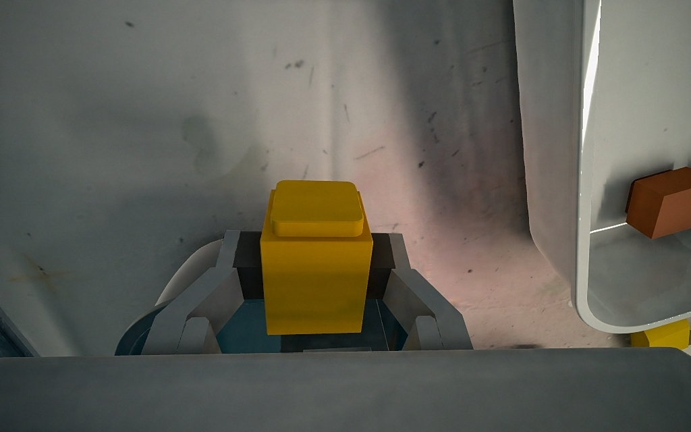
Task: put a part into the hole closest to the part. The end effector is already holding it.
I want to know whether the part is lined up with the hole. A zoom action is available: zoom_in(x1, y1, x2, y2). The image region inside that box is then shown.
zoom_in(100, 112, 420, 432)
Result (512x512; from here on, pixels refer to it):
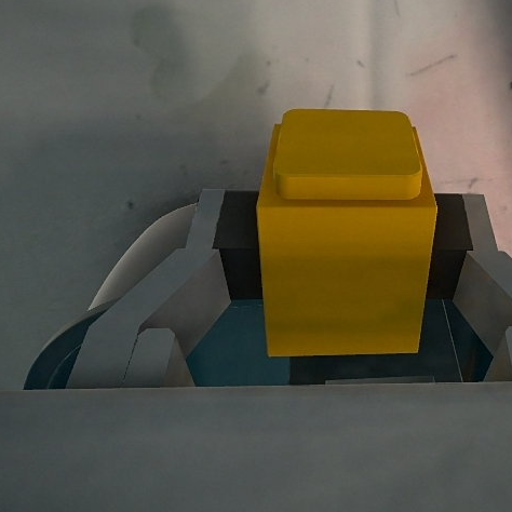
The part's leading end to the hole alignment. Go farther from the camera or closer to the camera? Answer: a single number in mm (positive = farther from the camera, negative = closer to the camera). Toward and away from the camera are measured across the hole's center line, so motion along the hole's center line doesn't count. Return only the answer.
-2.4
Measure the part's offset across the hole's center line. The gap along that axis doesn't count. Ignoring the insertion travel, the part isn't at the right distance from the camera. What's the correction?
Bring it closer to the camera.
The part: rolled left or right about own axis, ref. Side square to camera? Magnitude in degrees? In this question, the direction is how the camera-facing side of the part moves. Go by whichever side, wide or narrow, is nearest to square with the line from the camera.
1.8° right
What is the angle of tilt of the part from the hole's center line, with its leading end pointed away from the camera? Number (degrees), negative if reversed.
0.1
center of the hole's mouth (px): (384, 428)
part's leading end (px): (343, 300)
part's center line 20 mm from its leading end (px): (345, 233)
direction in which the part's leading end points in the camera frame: [-0.07, 0.85, 0.52]
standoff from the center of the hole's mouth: 45.8 mm
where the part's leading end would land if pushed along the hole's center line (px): (341, 418)
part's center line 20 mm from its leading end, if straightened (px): (344, 232)
